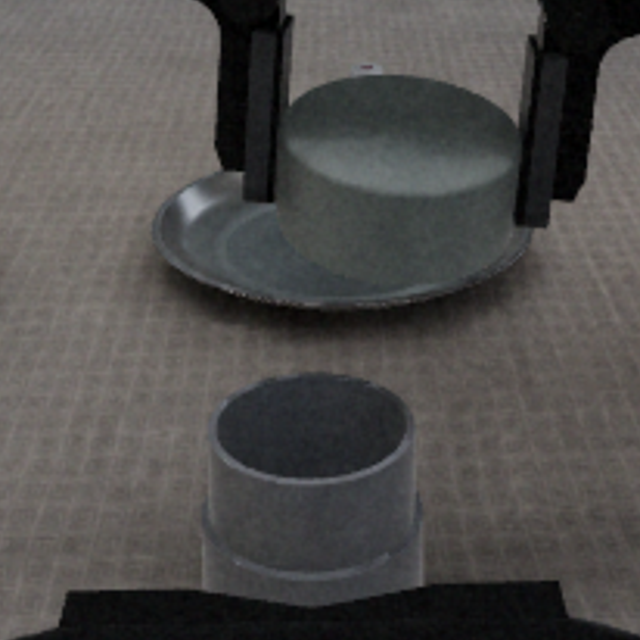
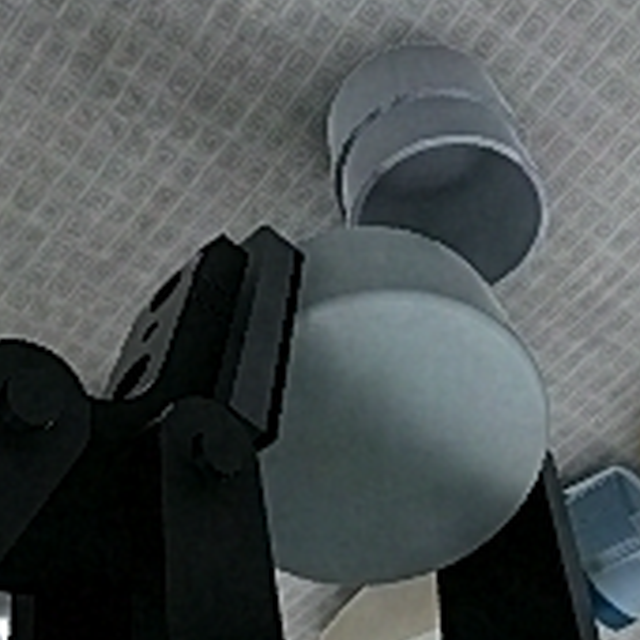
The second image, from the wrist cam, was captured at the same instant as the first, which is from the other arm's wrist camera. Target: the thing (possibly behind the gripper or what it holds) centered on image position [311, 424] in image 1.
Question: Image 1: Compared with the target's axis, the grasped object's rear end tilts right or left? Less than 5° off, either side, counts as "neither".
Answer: neither
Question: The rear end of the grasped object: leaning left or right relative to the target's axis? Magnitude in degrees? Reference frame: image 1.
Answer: Right, 4°
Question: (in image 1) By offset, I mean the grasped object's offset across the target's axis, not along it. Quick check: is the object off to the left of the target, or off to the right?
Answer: It's off to the right.
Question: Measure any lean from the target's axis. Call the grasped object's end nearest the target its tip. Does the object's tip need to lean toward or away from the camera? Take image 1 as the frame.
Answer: It needs to lean toward the camera.
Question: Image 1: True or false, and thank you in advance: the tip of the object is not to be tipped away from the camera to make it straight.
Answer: True
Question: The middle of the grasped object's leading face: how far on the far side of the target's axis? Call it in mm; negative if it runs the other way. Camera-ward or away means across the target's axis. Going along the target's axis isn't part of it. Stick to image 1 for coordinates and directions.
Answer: 15.4
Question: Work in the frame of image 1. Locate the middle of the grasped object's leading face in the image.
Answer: x=394, y=216
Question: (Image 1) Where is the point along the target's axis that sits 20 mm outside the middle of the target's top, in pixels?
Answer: x=310, y=340
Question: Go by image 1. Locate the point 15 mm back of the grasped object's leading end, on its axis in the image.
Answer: x=399, y=157
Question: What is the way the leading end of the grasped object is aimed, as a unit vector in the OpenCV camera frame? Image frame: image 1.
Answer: [-0.06, 0.90, 0.42]
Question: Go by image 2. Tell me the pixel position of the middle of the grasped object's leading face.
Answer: x=358, y=363
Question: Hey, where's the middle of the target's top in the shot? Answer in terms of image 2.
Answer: x=449, y=225
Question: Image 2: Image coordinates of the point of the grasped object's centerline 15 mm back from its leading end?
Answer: x=372, y=419
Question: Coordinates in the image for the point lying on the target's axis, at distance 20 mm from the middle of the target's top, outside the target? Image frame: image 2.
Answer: x=468, y=281
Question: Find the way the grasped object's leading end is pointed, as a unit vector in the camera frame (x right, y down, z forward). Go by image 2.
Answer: [-0.12, -0.31, 0.94]
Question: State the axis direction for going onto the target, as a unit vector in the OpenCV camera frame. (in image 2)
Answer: [-0.06, -0.47, 0.88]
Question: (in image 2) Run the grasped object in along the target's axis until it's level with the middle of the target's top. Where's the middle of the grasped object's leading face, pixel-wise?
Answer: x=342, y=228
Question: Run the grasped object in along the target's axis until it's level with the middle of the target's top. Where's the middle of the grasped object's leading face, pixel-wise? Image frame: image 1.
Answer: x=393, y=387
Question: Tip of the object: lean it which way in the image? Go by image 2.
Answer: Right
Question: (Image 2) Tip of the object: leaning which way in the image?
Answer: Left
